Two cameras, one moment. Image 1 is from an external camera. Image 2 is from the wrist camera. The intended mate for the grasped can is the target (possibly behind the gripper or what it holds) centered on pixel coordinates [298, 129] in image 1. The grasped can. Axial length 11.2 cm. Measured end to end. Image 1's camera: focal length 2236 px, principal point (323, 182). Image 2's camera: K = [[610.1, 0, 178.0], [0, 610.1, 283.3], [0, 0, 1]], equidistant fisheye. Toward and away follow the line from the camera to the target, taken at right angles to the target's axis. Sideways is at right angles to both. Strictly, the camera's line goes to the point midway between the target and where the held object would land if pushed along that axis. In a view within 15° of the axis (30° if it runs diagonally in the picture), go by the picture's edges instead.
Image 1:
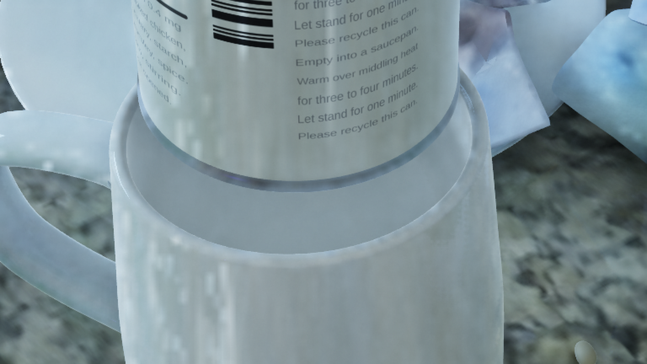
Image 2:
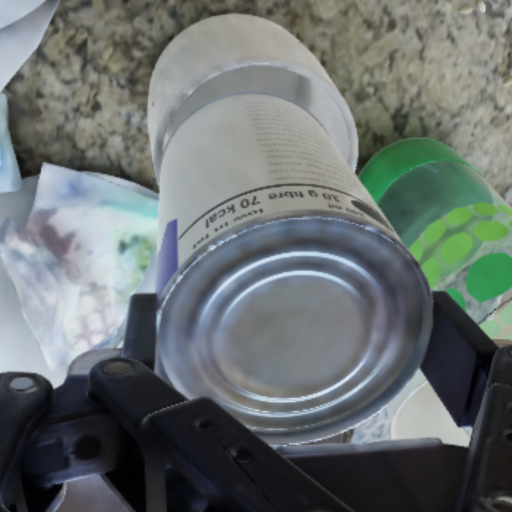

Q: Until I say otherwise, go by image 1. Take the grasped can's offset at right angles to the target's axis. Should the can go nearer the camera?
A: Yes

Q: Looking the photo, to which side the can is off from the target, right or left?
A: Right

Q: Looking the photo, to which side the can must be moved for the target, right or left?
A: Left

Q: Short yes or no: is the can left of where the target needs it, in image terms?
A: No

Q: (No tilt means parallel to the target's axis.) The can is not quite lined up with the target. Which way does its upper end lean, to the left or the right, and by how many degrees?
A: To the right, 2°

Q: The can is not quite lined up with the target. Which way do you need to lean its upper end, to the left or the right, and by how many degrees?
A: To the left, 2°
